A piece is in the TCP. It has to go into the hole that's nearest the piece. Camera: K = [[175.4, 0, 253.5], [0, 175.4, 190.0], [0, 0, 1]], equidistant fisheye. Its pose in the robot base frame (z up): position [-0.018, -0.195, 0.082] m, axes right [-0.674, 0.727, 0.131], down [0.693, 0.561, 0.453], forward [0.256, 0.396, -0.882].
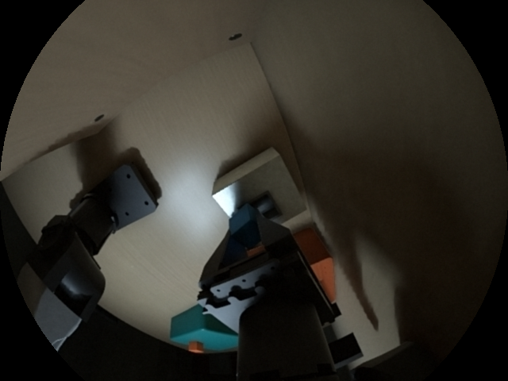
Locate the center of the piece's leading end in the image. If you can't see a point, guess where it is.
[246, 218]

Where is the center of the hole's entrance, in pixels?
[260, 211]

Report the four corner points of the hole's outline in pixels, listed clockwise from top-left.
[240, 208], [266, 193], [279, 214], [255, 227]

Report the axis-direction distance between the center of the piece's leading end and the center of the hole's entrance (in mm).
3.0 mm

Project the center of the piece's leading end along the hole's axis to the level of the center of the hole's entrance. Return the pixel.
[246, 216]

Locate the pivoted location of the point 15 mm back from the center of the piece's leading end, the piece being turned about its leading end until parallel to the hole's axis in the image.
[248, 226]

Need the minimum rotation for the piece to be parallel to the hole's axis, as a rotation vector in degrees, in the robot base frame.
[1, 0, 0]

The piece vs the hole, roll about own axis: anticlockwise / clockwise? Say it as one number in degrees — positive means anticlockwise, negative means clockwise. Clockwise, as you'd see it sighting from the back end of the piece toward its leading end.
+14

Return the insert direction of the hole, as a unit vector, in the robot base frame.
[0.00, 0.00, -1.00]

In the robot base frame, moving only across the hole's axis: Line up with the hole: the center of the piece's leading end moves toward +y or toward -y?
+y

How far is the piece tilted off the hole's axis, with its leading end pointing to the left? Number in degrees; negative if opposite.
0

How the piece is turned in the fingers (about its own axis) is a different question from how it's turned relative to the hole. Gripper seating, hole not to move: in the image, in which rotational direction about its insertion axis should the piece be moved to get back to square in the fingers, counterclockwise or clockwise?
Clockwise

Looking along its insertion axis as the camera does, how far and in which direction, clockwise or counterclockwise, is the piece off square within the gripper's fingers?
It's 14° counterclockwise off square in the fingers.

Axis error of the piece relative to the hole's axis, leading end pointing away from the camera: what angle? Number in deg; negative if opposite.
-1
